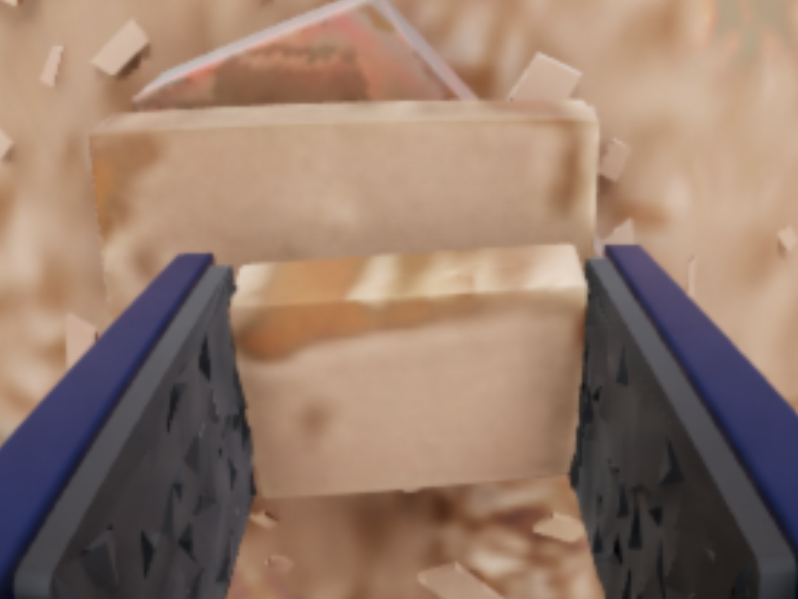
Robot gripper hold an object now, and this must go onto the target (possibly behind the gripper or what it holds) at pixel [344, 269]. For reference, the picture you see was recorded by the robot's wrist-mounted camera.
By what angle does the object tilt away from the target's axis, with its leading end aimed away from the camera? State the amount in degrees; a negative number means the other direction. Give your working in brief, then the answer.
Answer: Leading end at (412, 355)
10 mm back along its center line: (412, 414)
If it were straight, that would be at (411, 407)
The difference has a component of 7.6 px further from the camera
At about 9.02 px/mm, that's 7.6 / 9.02 = 0.8 mm
Its back end leans asin(0.8 / 10) = 5° that way, so its leading end points nearer to the camera
Answer: -5

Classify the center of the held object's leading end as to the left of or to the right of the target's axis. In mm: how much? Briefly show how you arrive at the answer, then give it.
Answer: Leading end at (412, 355), target at (344, 269)
Gap along the axis ≈ 8.3 mm
Pushed straight on, it lands at (412, 318)
Its miss has a component of 71.4 px to the right
Scale that way ≈ 9.16 px/mm
Offset = 71.4 / 9.16 = 7.8 mm
Answer: right, 7.8 mm

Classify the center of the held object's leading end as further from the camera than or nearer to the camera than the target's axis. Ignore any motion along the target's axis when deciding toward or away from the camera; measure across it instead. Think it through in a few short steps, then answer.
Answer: Leading end at (412, 355), target at (344, 269)
Gap along the axis ≈ 8.3 mm
Pushed straight on, it lands at (412, 318)
Its miss has a component of 43.8 px further from the camera
Scale that way ≈ 8.28 px/mm
Offset = 43.8 / 8.28 = 5.3 mm
Answer: further

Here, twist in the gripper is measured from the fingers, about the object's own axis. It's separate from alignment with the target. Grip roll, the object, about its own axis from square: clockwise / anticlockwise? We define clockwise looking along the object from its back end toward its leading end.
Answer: anticlockwise

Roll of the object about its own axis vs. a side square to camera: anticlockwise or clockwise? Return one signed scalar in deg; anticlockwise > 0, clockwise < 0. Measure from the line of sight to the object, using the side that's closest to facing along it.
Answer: 4

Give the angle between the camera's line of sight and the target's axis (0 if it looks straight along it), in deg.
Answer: 24 deg

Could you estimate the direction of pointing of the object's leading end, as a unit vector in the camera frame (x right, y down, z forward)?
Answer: [-0.02, -0.53, 0.85]

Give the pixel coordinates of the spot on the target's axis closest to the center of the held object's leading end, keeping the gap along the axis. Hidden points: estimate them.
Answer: (339, 303)

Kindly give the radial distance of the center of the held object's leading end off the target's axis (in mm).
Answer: 9.4 mm
